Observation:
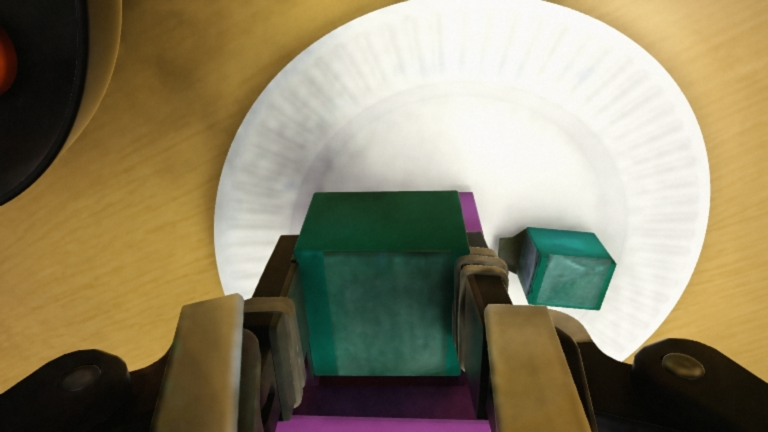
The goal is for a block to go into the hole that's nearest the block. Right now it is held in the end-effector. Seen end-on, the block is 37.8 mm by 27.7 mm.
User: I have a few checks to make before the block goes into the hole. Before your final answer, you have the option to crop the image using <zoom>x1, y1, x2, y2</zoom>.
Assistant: <zoom>250, 122, 560, 432</zoom>
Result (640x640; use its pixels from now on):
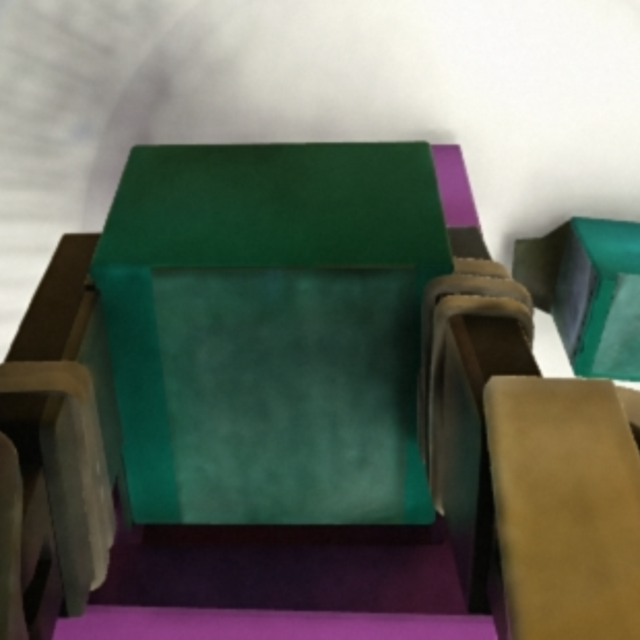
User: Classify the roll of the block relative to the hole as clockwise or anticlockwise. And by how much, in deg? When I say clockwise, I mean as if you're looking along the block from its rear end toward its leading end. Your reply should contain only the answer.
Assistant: Anticlockwise, 1°
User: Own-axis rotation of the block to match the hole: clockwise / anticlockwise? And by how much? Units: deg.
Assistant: Clockwise, 1°
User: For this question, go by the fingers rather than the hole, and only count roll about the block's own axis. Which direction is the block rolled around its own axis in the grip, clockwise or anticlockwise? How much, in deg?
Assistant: Clockwise, 2°
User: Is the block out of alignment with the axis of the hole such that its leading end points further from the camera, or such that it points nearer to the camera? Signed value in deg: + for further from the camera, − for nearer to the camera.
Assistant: 4
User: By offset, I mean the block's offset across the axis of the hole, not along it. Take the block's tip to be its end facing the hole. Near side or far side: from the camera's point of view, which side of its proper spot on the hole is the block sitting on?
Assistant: Near side
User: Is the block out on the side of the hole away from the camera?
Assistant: No
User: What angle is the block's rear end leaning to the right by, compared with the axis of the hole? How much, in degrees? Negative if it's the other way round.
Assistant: 0
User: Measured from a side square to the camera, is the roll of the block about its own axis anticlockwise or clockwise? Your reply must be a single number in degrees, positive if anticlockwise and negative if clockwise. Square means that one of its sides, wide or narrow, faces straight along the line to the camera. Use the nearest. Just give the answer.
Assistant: -3
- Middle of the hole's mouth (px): (282, 456)
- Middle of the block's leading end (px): (283, 448)
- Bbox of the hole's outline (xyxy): [106, 381, 448, 550]
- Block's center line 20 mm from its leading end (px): (278, 330)
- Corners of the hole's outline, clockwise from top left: (150, 381), (427, 384), (448, 550), (106, 543)
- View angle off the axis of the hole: 48°
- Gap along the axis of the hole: 3.6 mm
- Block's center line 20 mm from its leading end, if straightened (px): (278, 323)
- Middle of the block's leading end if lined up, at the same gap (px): (281, 436)
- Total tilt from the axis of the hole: 4°
